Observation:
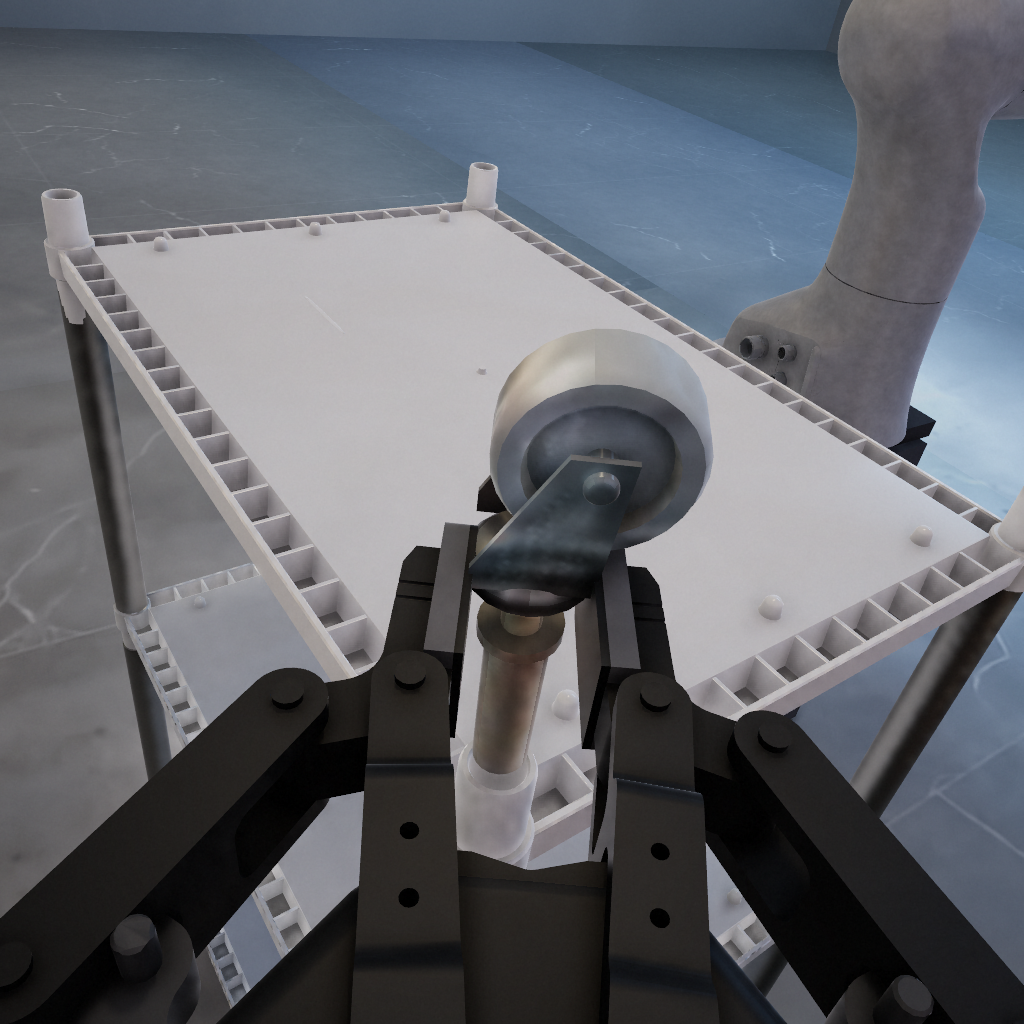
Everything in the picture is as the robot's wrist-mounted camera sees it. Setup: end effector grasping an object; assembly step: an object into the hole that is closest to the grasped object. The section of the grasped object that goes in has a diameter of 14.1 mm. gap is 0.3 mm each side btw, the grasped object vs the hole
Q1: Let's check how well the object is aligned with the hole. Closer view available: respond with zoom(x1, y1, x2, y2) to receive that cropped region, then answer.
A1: zoom(340, 570, 610, 840)
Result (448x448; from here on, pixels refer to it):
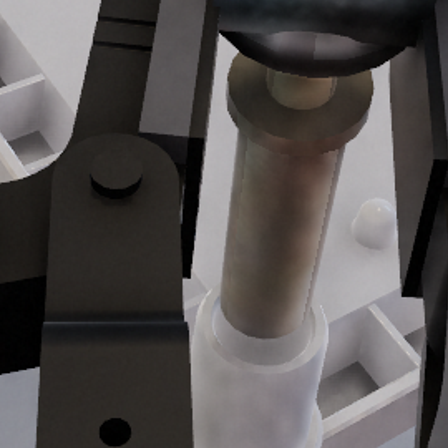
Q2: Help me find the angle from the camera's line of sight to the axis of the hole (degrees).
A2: 38°
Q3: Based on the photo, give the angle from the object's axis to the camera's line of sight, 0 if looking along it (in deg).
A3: 32°
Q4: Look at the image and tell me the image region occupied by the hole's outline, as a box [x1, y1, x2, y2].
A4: [213, 279, 313, 363]
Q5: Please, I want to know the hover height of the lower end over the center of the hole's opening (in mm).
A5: 2.2 mm
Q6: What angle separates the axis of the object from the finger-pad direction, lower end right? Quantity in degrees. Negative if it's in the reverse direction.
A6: -2
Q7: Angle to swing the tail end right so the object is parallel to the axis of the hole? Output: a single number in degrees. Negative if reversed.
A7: -1
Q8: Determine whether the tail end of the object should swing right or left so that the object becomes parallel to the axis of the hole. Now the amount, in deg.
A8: Left, 1°
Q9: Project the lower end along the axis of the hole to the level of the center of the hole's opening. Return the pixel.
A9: (262, 318)
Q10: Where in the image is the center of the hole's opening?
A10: (263, 320)
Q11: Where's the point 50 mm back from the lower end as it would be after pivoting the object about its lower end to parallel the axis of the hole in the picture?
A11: (310, 65)
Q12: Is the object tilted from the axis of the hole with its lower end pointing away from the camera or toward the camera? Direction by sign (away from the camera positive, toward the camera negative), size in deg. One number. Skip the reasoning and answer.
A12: 6
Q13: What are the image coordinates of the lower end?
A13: (264, 309)
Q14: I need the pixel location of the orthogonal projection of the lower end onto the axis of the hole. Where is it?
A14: (265, 311)
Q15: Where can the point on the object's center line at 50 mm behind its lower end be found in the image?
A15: (312, 95)
